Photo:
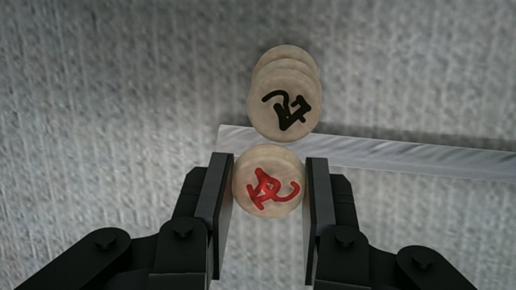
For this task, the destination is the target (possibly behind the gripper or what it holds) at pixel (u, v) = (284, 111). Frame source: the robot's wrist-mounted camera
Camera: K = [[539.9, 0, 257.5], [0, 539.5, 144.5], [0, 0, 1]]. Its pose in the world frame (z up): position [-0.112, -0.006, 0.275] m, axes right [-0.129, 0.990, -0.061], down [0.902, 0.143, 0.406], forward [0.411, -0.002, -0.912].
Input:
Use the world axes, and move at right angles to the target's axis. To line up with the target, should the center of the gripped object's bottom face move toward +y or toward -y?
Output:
+y
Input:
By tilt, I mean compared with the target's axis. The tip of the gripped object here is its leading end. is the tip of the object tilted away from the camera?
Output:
no
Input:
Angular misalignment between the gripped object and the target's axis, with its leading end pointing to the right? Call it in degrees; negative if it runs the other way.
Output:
0
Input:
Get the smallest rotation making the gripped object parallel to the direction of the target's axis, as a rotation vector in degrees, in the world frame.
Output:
[1, -4, 0]
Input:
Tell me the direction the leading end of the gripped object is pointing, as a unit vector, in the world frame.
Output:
[-0.07, -0.01, -1.00]
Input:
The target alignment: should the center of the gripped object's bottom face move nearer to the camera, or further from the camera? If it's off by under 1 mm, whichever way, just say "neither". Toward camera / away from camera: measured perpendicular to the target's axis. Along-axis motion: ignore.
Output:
nearer
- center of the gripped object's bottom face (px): [269, 172]
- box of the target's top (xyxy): [248, 77, 320, 144]
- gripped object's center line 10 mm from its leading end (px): [268, 188]
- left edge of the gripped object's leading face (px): [234, 169]
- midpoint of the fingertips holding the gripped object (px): [267, 190]
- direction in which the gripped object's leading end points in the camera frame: [0.06, -0.47, 0.88]
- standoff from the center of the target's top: 4 mm
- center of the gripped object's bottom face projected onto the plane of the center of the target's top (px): [269, 167]
